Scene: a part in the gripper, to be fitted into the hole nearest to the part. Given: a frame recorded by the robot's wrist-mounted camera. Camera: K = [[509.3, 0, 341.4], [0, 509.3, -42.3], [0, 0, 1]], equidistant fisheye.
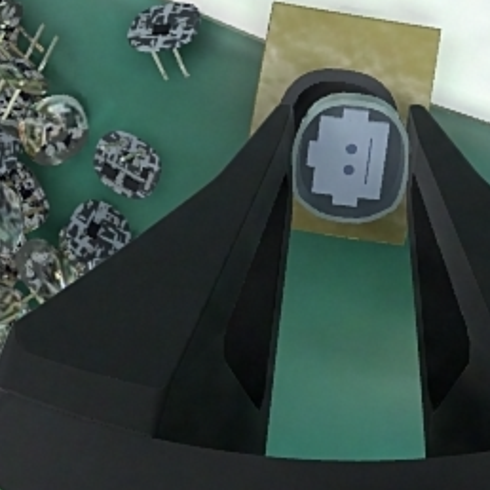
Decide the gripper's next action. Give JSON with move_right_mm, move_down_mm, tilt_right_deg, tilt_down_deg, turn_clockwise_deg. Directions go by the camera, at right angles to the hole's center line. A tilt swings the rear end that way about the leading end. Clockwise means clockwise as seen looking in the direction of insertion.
{"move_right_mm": -3.8, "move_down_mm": 0.0, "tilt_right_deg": 1, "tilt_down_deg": -7, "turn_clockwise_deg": 0}
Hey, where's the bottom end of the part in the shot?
(350, 151)
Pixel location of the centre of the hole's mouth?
(335, 138)
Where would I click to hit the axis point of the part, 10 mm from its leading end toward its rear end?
(350, 164)
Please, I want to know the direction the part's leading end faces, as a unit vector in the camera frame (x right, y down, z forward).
[0.02, 0.10, 0.99]
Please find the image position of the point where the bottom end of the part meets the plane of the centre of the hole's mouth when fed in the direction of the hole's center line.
(349, 138)
